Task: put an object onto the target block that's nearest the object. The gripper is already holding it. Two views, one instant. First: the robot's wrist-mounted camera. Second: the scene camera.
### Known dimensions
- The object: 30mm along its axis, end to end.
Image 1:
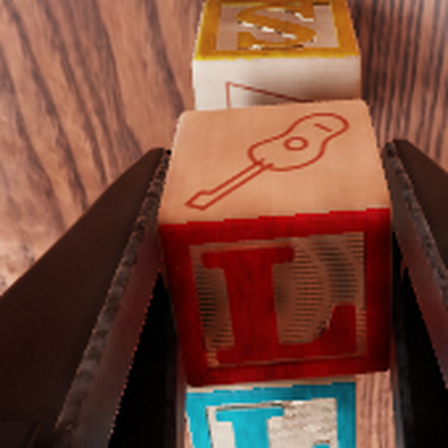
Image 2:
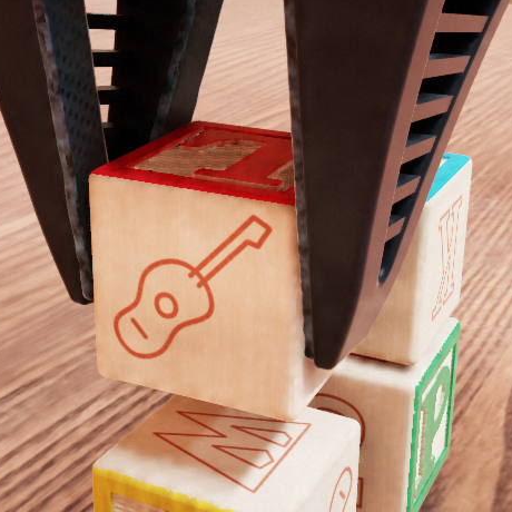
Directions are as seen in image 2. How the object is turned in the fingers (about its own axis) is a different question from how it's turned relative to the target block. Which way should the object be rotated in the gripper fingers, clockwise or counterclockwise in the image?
Clockwise

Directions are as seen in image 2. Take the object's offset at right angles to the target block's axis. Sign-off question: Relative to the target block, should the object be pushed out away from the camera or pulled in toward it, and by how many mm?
In toward the camera, 1.3 mm

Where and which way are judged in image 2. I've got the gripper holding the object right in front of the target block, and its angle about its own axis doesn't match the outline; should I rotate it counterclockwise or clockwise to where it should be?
Rotate it 3° clockwise.

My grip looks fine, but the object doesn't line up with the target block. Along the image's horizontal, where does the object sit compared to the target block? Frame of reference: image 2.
To the right of it.

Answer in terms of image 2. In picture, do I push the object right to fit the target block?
No

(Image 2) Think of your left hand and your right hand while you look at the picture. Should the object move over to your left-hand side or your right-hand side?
It should move over to the left-hand side.
